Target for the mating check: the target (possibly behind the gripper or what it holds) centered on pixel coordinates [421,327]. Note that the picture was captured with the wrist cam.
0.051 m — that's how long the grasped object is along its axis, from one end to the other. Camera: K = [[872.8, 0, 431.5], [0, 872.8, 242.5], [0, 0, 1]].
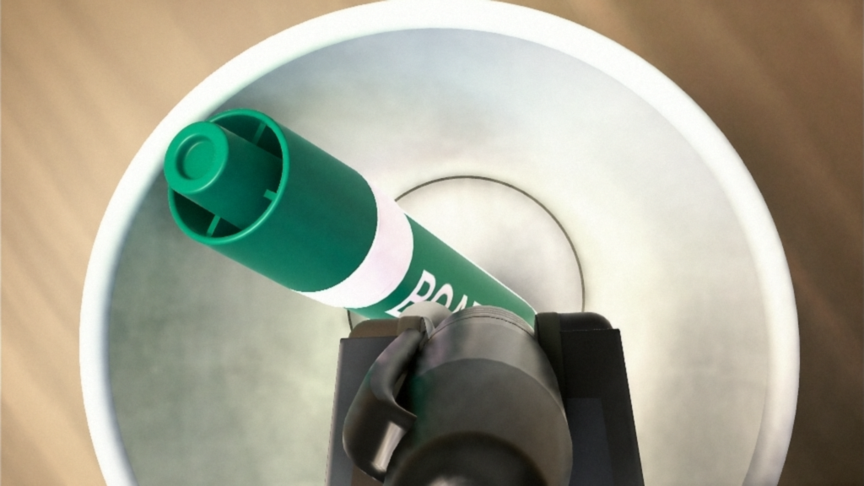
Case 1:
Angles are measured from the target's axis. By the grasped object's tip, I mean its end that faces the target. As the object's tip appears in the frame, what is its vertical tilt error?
Tip tilted down
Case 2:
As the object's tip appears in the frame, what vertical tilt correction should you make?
Tip tilted up
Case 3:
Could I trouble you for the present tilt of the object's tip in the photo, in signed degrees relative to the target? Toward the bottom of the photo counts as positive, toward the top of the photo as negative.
+2°
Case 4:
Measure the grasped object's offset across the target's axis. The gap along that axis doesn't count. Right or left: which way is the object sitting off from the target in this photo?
right
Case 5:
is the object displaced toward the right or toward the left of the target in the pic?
toward the right
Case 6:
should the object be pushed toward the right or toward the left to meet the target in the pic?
toward the left
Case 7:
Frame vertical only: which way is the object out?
Toward the bottom
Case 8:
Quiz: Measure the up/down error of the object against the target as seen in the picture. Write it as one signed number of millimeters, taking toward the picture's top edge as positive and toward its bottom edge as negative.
-1 mm
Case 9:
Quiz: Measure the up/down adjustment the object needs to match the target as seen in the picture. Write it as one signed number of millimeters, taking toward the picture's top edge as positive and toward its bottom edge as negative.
+1 mm
